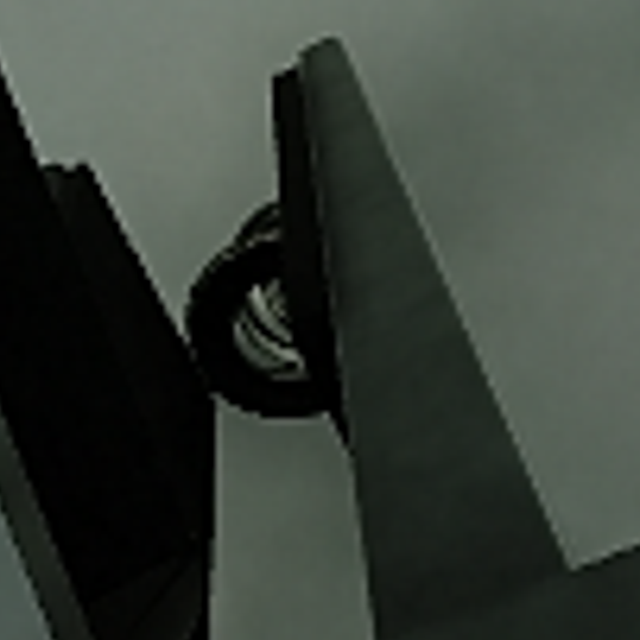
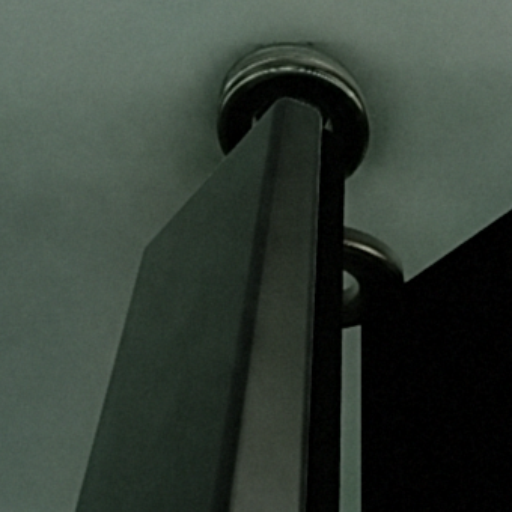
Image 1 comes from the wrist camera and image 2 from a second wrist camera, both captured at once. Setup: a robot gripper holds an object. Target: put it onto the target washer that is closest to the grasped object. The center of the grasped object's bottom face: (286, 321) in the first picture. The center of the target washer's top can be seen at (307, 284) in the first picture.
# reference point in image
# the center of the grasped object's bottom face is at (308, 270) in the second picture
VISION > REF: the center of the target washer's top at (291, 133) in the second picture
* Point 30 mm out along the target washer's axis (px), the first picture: (213, 360)
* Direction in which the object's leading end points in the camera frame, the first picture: [0.01, -0.33, 0.94]
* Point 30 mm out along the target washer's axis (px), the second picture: (255, 314)
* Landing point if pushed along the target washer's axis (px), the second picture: (323, 151)
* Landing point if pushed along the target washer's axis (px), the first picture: (344, 270)
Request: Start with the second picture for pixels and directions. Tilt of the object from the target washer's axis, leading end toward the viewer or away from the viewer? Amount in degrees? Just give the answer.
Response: 20° toward
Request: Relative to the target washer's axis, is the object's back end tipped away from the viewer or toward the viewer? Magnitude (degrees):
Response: 20° away
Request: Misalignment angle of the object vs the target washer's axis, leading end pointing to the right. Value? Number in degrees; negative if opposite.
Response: -6
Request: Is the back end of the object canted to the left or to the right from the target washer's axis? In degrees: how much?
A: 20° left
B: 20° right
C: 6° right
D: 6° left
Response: C
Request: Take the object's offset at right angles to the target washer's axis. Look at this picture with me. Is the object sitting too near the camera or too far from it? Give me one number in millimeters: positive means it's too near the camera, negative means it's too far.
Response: -1.8 mm
